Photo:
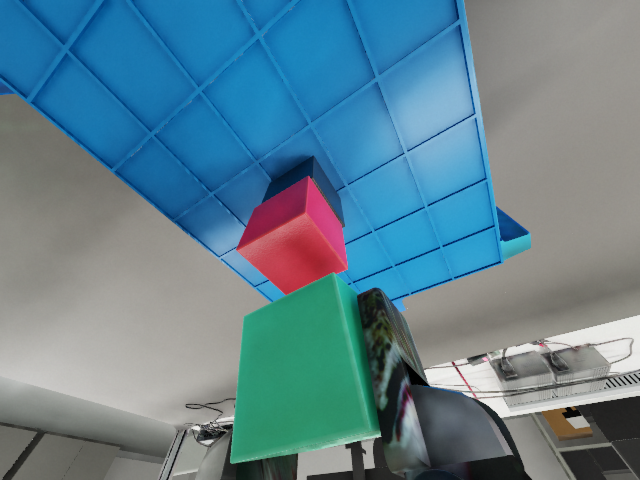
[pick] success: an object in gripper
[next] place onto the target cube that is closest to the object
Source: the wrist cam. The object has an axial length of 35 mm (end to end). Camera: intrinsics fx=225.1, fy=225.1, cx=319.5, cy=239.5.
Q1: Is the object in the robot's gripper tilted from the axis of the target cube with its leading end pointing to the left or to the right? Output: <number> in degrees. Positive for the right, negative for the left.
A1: -9
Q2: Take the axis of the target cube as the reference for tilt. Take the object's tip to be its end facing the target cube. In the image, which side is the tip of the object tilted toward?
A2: Left
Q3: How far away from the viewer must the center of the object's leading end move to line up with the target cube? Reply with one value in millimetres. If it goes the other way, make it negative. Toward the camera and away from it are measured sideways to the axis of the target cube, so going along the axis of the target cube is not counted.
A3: -2.7
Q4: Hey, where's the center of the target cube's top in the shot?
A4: (294,260)
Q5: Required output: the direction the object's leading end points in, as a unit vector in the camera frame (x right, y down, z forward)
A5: [-0.15, -0.71, 0.69]
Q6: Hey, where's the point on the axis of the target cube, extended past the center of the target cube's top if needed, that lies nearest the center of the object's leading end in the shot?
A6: (288,307)
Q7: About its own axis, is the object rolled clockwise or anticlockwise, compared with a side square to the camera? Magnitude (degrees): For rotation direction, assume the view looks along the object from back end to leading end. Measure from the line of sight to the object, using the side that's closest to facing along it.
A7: anticlockwise, 30 degrees
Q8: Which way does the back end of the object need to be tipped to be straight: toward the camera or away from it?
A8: The back end needs to be tipped toward the camera.
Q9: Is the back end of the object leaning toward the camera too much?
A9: No
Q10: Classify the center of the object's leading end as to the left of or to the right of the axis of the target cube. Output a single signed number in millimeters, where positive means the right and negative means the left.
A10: 9.8
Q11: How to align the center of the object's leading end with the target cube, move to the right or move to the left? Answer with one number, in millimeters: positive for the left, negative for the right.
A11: 9.8
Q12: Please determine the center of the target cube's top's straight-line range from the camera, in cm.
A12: 9.8 cm
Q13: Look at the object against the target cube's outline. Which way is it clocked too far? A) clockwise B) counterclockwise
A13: B
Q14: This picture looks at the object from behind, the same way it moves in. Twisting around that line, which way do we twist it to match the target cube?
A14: Clockwise.
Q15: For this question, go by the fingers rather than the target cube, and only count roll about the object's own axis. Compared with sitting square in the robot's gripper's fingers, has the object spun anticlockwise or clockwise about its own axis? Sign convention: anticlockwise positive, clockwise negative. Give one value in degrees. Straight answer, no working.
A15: -1
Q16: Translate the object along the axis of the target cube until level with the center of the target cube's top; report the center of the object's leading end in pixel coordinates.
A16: (316,266)
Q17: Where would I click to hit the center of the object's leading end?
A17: (315,313)
